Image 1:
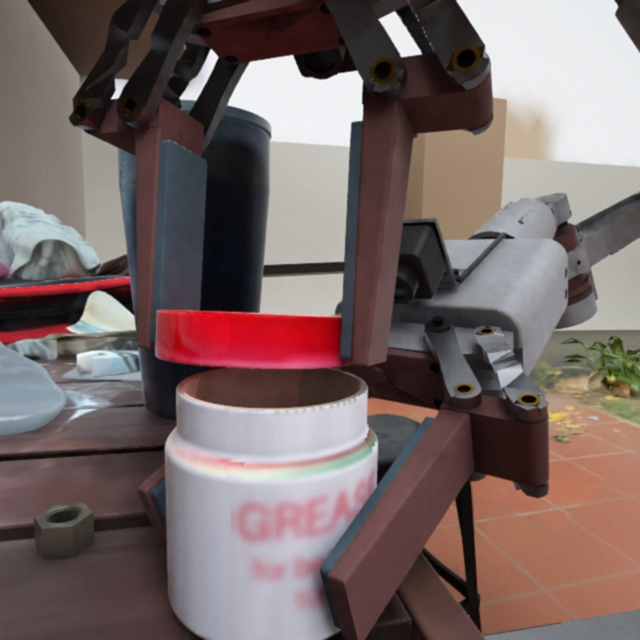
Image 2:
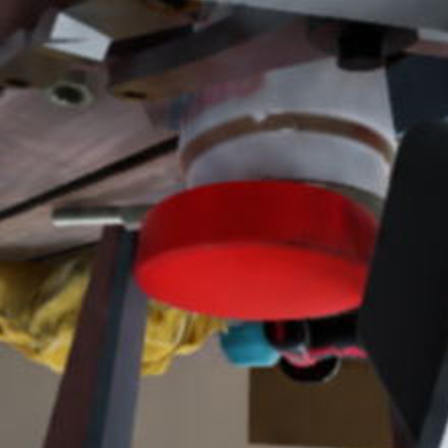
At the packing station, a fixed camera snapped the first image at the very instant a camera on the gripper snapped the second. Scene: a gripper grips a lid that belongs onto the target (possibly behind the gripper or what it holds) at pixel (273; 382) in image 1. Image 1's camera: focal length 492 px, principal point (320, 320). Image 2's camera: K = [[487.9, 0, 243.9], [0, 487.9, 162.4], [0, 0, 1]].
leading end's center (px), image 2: (259, 237)
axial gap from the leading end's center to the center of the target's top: 5.5 mm
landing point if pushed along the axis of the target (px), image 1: (258, 376)
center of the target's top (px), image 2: (287, 221)
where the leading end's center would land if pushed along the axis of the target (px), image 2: (258, 215)
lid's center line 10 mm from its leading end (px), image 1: (260, 322)

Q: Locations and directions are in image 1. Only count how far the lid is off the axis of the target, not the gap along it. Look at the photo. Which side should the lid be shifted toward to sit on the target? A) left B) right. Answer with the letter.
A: B

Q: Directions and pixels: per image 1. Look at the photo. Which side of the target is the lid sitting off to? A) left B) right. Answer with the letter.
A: A
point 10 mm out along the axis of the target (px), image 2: (289, 260)
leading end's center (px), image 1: (258, 357)

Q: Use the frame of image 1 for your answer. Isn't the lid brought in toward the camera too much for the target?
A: No

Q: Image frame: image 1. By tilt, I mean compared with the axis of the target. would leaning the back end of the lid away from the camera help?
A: no

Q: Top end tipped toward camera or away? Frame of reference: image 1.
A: away
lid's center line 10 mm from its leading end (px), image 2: (258, 278)
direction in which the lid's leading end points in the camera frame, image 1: [-0.04, 1.00, 0.01]
